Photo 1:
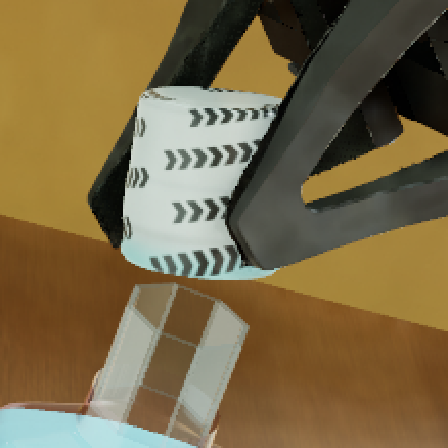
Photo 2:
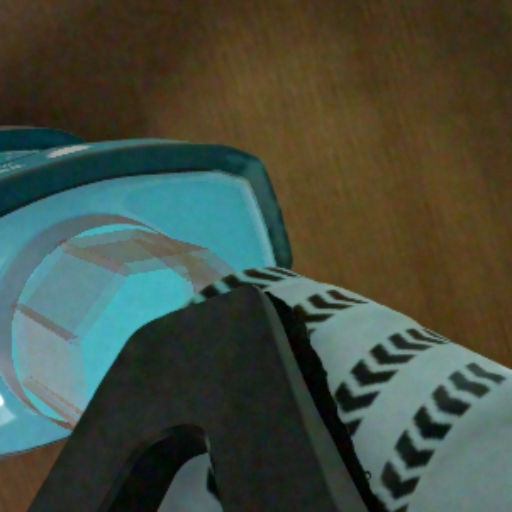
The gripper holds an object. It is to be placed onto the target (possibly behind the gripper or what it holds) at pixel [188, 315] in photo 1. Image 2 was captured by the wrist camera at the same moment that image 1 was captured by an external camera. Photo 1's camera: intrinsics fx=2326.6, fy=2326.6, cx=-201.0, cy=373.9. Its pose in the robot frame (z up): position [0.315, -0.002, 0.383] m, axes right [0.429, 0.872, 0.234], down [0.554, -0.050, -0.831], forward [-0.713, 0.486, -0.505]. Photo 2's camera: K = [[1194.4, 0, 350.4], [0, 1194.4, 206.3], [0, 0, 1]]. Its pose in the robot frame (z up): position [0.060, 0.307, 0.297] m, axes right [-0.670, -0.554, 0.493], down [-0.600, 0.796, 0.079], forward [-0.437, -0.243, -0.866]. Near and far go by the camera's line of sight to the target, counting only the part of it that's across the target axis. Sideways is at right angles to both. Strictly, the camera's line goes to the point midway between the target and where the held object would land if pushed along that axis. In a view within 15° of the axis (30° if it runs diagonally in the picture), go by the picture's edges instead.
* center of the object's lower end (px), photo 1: (199, 262)
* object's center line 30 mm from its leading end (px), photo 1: (215, 116)
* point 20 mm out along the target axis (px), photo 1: (220, 231)
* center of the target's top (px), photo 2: (178, 362)
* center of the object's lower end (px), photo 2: (232, 409)
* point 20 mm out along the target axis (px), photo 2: (252, 401)
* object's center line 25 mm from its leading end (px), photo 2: (400, 504)
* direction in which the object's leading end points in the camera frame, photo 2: [-0.69, -0.24, 0.68]
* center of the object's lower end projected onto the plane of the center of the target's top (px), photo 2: (195, 388)
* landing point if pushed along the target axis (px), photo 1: (183, 305)
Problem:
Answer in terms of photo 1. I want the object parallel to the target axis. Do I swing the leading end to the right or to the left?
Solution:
left
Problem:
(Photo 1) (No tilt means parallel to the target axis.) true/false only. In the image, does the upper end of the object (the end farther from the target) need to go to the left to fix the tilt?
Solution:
false
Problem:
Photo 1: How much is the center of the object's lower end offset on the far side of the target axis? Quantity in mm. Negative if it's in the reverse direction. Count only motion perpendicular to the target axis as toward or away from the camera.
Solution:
3.5
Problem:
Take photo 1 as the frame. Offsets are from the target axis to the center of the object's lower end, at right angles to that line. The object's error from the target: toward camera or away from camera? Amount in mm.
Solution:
Away from camera, 3.5 mm.
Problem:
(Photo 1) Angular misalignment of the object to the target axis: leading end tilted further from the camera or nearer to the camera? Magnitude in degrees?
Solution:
nearer, 12°
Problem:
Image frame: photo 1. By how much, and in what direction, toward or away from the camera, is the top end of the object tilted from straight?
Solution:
12° away from the camera
